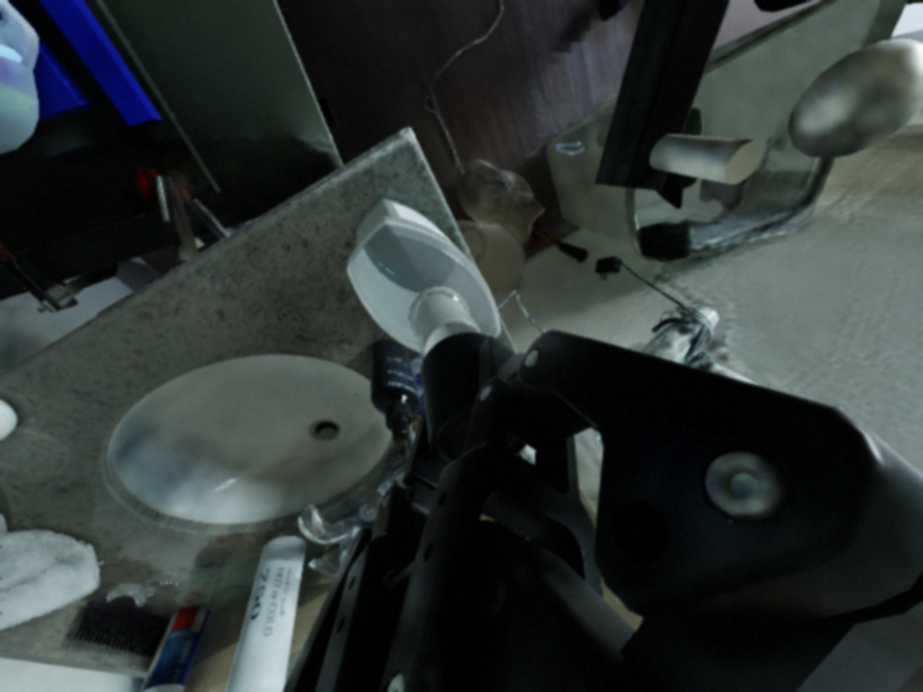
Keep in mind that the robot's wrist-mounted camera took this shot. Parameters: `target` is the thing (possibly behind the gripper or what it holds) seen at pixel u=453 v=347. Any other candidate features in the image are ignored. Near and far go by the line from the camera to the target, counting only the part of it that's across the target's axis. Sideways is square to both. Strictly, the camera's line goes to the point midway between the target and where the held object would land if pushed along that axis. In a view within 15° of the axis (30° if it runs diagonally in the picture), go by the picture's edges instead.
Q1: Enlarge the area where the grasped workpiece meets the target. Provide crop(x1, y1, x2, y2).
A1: crop(360, 260, 530, 430)
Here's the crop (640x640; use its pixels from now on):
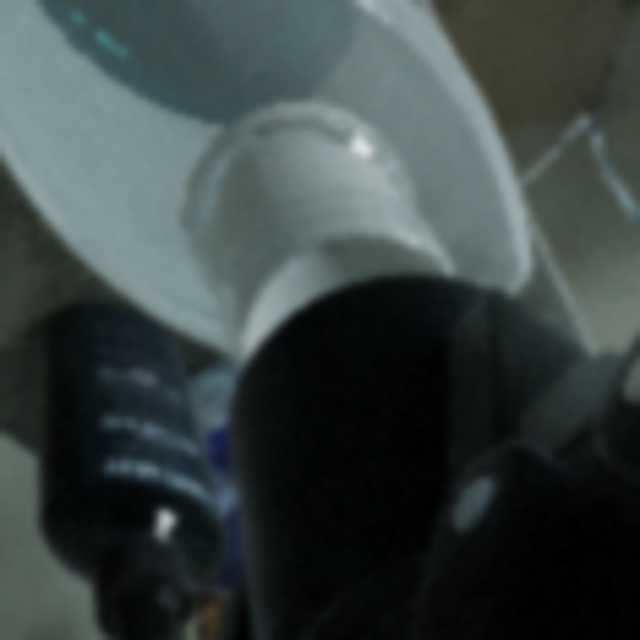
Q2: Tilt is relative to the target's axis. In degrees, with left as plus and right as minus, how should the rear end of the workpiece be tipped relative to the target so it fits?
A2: -6°
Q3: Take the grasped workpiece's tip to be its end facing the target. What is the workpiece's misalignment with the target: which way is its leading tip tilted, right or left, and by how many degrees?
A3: Right, 6 degrees
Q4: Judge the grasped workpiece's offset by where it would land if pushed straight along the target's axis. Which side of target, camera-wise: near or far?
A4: Near.
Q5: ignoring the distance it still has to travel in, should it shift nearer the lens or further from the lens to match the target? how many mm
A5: further from the lens, 7.2 mm
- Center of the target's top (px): (351, 332)
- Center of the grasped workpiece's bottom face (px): (393, 410)
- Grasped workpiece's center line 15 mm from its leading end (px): (416, 492)
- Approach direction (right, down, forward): [-0.26, -0.49, 0.83]
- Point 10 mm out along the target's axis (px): (368, 366)
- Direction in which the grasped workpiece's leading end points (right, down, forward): [-0.17, -0.57, 0.80]
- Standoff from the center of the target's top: 31.3 mm
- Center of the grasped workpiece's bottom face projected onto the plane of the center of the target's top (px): (337, 294)
